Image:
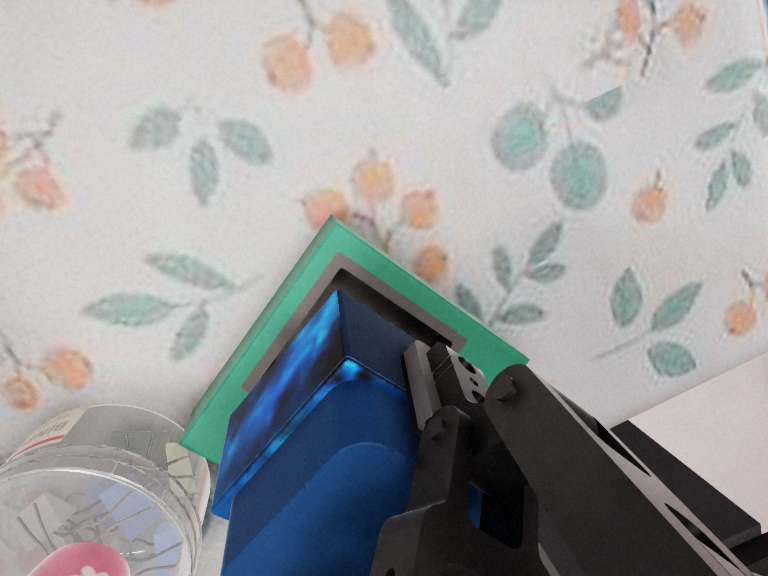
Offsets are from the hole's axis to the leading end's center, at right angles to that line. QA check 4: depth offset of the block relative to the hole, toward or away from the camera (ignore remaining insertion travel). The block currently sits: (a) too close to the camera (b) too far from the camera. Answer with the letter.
a

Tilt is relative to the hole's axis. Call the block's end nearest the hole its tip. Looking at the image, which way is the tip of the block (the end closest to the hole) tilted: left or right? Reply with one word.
right

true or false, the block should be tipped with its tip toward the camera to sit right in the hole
false

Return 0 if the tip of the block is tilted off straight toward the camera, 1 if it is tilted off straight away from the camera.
0

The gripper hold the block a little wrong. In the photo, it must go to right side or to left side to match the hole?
Right side

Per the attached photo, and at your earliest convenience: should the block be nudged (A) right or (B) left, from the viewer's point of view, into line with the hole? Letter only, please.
A
